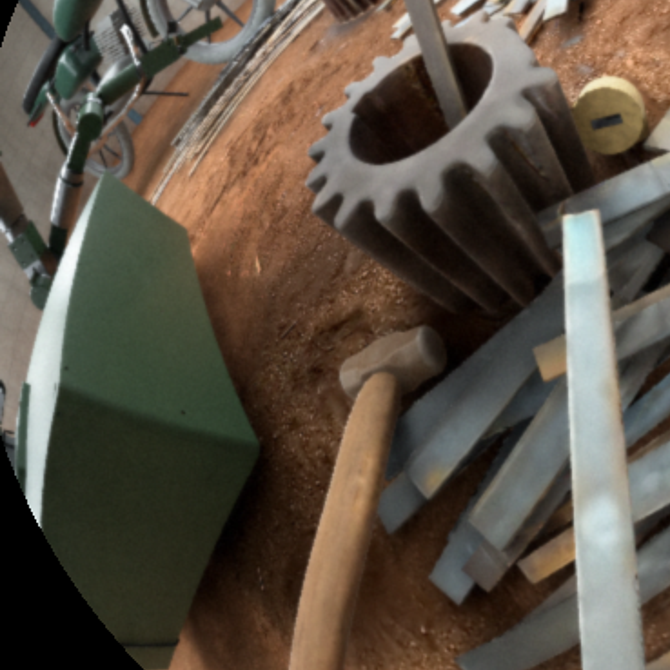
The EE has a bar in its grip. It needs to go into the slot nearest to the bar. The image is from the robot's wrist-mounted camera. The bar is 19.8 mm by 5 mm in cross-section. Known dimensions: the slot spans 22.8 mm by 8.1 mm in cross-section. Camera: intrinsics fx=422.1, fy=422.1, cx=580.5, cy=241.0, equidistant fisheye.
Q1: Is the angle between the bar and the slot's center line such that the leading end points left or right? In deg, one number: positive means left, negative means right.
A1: 14

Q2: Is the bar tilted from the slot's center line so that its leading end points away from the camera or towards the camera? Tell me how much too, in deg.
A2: Towards, 8 degrees

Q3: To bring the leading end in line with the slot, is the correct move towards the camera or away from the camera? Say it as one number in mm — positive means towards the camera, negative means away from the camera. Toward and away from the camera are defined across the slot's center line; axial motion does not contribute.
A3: 6

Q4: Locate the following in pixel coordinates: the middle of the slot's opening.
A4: (606, 121)

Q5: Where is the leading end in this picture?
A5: (581, 215)

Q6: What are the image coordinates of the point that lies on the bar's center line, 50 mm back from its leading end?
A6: (587, 294)

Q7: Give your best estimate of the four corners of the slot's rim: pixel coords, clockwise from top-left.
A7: (591, 120), (619, 113), (622, 123), (594, 129)

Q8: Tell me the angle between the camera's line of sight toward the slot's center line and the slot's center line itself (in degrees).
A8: 21 degrees

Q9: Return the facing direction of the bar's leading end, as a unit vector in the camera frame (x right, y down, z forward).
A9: [-0.05, -0.74, 0.67]

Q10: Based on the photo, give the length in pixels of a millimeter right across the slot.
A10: 1.3

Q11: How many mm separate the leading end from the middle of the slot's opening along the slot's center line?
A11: Hard to tell at this size: about 120 to 154 mm. A closer look would help.

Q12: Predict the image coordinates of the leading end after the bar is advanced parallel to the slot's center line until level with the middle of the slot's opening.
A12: (606, 128)
